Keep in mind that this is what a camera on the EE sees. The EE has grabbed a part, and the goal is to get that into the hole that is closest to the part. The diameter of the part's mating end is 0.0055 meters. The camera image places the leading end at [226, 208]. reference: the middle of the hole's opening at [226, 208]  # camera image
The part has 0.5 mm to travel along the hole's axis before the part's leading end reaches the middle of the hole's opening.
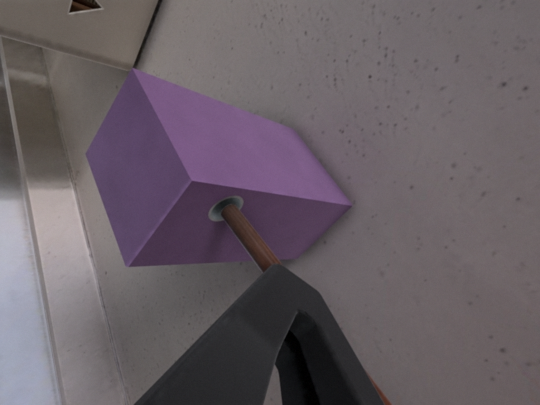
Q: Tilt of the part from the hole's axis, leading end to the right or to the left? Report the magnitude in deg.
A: 7° left
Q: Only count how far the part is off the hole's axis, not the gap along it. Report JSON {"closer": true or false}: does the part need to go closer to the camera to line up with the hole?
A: {"closer": false}
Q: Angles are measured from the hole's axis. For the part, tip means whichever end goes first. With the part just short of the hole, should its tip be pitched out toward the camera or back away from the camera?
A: Back away from the camera
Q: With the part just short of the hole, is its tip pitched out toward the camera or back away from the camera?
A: Out toward the camera
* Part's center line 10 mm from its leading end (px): [248, 237]
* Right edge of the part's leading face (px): [234, 203]
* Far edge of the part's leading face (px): [228, 211]
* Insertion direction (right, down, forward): [-0.47, -0.74, 0.48]
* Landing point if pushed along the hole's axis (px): [226, 207]
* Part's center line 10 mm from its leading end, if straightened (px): [243, 238]
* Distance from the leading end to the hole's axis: 0.8 mm
